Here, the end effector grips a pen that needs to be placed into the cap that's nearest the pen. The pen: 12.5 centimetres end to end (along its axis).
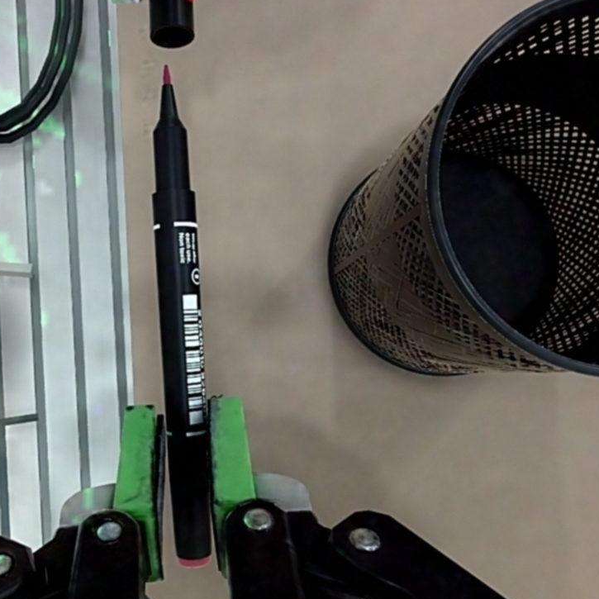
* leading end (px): [166, 64]
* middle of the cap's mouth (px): [172, 37]
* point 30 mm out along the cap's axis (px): [176, 161]
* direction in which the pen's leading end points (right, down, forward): [-0.06, -1.00, -0.07]
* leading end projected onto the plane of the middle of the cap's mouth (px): [165, 41]

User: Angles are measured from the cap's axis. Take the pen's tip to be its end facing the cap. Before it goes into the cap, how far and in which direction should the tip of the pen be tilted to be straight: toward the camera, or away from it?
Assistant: 4.3° away from the camera

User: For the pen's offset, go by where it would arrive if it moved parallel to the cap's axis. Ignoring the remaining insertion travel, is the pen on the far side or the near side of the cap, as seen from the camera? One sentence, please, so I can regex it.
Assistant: It is on the far side.

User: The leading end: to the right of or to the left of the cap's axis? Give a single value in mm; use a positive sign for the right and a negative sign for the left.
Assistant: -1.8

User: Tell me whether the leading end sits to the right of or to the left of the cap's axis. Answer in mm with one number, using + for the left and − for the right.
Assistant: 1.8
